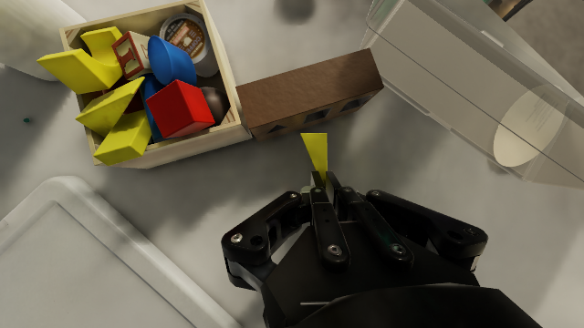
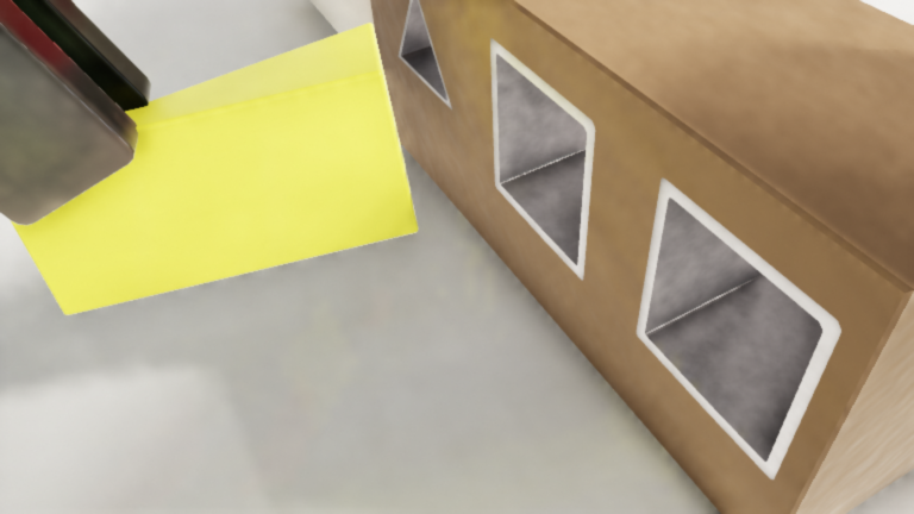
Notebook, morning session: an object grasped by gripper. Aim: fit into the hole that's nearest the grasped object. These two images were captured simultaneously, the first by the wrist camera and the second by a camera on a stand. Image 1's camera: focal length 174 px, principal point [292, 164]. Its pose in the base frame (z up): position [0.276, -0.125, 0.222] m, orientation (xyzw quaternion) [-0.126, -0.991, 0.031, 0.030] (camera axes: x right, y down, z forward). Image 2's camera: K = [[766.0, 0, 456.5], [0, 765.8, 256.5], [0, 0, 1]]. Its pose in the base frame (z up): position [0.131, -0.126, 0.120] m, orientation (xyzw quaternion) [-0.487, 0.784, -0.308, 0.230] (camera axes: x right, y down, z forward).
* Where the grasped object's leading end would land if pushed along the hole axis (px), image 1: [307, 116]
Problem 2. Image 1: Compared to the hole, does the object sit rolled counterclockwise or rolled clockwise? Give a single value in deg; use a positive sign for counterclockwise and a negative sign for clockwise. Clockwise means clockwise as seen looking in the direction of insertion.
12
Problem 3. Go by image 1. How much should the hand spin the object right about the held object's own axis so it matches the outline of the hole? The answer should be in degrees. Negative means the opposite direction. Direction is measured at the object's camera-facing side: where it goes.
12
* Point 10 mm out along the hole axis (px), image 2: [488, 181]
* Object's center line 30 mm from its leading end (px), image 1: [313, 164]
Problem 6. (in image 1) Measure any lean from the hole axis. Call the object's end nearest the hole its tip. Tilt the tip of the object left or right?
Left
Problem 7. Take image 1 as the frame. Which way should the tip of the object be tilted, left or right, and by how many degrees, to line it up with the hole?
Left, 19 degrees
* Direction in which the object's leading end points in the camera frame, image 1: [0.00, -1.00, 0.00]
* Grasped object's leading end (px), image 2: [395, 125]
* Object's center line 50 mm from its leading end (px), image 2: [102, 189]
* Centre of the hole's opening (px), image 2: [537, 161]
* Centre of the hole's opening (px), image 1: [316, 116]
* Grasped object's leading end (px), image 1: [313, 135]
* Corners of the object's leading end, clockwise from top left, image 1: [300, 133], [327, 132], [325, 137], [302, 137]
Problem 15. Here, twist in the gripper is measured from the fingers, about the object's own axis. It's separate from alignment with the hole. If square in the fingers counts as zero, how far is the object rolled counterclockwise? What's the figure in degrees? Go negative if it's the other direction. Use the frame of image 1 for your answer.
8
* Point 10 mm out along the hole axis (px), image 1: [319, 124]
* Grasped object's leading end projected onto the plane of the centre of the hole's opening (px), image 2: [500, 87]
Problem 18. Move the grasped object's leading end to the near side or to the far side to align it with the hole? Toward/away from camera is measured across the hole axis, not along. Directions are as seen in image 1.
Far side
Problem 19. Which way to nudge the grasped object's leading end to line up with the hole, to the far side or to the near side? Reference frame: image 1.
Far side
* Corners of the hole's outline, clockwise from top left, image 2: [496, 52], [587, 128], [577, 266], [499, 185]
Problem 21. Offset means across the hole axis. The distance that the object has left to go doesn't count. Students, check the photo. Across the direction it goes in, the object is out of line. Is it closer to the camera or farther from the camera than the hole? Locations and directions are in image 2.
Farther
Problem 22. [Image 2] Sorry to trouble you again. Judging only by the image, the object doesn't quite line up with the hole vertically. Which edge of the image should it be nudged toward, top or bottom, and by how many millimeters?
Bottom, 14 mm
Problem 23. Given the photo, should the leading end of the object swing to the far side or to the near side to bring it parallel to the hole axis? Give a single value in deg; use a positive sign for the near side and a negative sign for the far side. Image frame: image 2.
-17
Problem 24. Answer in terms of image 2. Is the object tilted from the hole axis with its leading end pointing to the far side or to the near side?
Near side
